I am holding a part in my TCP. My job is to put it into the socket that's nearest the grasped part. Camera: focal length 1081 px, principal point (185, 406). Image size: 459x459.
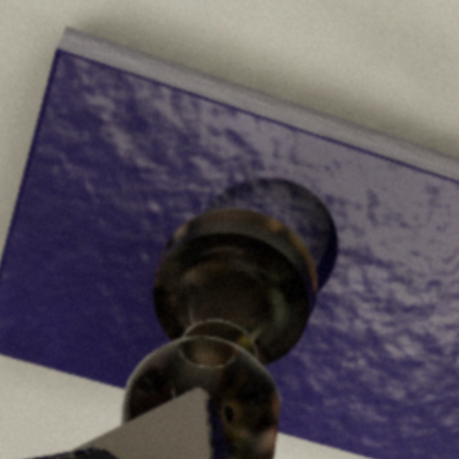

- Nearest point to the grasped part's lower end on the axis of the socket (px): (277, 301)
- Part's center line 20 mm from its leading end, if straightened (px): (245, 322)
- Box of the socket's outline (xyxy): [191, 178, 337, 316]
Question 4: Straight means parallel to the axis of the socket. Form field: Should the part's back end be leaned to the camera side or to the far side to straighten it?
The back end should be leaned 4.4° to the camera side.
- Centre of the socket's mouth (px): (264, 249)
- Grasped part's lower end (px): (237, 279)
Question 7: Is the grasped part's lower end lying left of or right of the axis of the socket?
Left
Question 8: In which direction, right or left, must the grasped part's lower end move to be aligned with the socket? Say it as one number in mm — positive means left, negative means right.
-6.5
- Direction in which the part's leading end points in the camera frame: [0.18, -0.57, 0.80]
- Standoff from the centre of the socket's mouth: 28.7 mm
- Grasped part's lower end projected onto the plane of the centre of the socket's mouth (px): (229, 229)
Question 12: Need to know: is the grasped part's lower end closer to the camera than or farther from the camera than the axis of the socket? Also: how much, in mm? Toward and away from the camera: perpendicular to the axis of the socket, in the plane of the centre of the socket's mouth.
6.1 mm closer
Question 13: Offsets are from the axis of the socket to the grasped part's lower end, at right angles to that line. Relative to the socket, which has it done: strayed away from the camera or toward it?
toward
